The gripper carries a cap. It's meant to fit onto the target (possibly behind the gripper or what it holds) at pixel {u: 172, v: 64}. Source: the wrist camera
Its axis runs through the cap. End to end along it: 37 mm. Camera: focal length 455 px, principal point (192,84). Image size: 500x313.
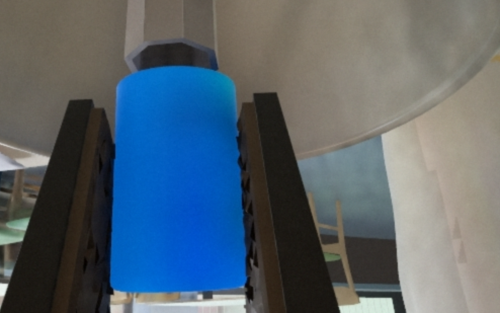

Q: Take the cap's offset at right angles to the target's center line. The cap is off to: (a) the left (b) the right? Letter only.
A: b
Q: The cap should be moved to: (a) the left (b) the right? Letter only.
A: a
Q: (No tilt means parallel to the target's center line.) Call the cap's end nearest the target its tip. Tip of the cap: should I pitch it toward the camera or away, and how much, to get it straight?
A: Away, 6.5°
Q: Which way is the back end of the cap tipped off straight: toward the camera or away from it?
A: The back end is tipped away from the camera.
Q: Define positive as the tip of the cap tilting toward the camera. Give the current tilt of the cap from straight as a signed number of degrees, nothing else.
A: 6.5
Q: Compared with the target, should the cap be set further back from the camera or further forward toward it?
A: Further forward
